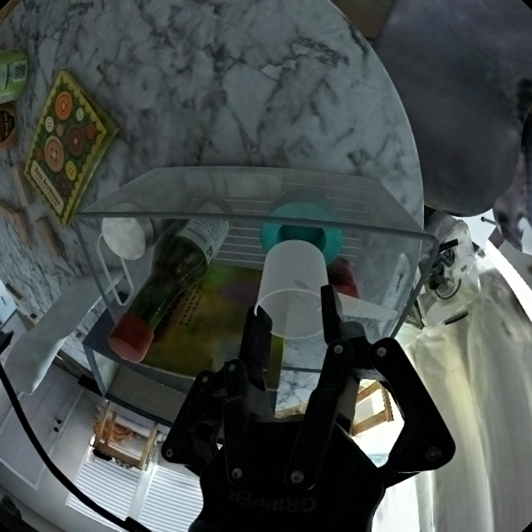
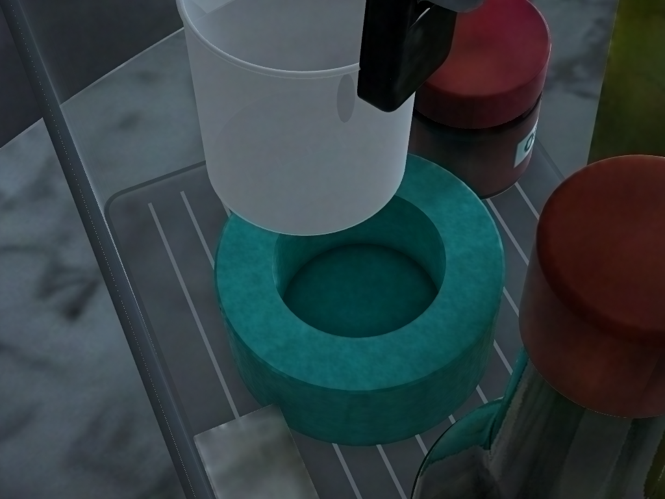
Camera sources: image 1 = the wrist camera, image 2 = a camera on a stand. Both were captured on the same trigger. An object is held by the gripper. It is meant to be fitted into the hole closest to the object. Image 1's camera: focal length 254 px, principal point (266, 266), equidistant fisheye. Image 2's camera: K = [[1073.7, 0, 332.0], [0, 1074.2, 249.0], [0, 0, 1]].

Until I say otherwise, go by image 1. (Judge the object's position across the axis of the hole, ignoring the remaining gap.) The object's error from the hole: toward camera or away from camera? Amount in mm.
Toward camera, 13.3 mm.
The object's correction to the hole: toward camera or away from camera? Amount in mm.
Away from camera, 13.3 mm.
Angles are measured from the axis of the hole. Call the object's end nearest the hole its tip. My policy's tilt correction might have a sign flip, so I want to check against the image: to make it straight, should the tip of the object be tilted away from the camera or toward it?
The tip should be tilted away from the camera.
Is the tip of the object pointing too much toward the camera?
Yes
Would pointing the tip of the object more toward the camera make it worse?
Yes
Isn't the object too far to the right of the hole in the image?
No
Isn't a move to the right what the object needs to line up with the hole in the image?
Yes
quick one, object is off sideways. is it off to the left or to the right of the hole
to the left
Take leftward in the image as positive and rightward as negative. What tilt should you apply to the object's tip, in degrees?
-2°
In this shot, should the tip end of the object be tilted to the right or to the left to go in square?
It should be tilted to the right.
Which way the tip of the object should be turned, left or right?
It should be turned to the right.
